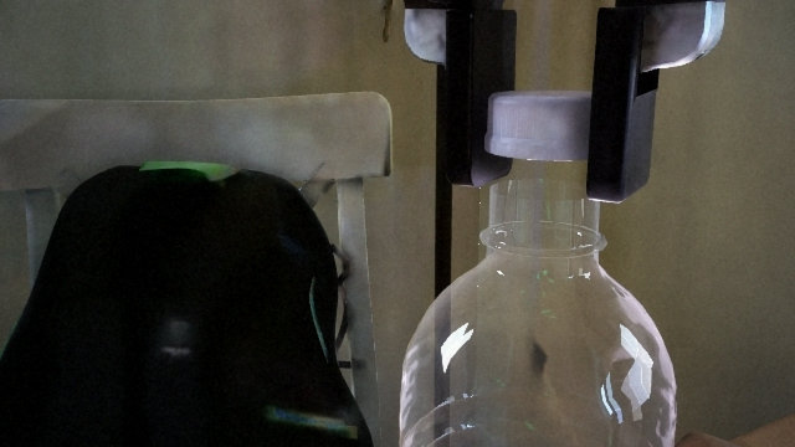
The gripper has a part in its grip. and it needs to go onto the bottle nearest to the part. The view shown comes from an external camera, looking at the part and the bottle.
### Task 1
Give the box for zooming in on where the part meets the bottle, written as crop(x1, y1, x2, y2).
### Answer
crop(370, 0, 640, 270)
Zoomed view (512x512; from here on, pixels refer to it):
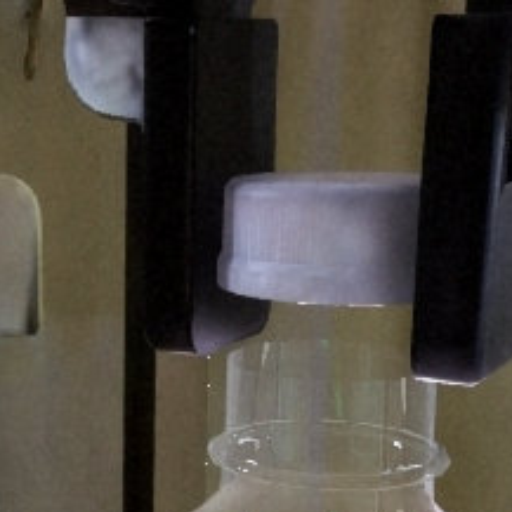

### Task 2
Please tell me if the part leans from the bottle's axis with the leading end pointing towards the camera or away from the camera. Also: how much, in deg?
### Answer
0 degrees

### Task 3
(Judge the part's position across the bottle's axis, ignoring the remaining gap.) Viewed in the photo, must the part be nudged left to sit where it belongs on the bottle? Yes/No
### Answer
Yes

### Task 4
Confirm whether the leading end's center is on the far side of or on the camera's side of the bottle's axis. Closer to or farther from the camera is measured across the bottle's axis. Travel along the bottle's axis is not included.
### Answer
far side

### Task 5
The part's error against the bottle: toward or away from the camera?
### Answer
Away
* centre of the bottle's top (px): (327, 442)
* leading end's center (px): (341, 285)
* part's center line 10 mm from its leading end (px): (345, 197)
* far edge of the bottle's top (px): (328, 414)
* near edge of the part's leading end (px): (341, 306)
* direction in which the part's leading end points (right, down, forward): [0.01, 0.97, 0.25]
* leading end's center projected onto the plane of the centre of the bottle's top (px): (334, 438)
